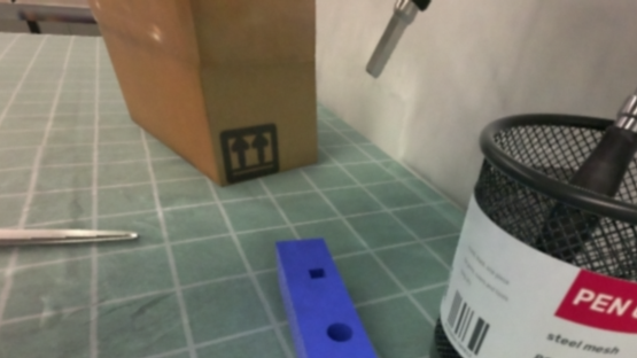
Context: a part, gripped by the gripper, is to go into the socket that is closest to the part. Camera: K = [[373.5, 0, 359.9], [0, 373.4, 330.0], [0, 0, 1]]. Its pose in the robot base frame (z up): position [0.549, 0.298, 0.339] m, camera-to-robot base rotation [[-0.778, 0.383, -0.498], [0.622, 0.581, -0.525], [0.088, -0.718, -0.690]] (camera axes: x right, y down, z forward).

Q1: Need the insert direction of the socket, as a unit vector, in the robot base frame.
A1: [0.00, 0.00, -1.00]

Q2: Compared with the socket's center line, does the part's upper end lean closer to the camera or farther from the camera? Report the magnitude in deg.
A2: farther, 4.2 degrees

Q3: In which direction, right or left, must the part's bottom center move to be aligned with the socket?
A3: left

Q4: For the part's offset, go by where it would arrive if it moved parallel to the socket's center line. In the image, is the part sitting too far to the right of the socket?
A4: Yes

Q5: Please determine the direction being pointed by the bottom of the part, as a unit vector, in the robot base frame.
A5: [0.39, -0.25, -0.89]

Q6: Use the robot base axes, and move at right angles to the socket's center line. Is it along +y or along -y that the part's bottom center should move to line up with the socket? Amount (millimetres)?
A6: +y, 1 mm

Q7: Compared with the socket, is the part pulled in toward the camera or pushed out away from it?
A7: Pushed out

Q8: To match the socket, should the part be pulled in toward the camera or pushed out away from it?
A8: Pulled in

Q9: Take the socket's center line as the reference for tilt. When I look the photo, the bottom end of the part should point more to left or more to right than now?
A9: right

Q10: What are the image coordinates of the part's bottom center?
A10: (371, 74)

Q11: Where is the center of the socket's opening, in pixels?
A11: (339, 332)

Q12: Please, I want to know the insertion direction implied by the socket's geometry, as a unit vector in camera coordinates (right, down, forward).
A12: [-0.09, 0.72, 0.69]

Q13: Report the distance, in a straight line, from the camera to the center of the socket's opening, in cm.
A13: 14.7 cm

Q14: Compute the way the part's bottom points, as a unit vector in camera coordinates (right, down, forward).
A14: [-0.54, 0.64, 0.54]

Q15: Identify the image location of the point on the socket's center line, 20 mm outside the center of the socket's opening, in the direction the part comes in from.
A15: (342, 292)

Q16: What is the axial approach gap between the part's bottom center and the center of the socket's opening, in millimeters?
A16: 85 mm

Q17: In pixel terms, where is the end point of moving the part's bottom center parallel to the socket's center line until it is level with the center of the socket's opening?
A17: (348, 326)
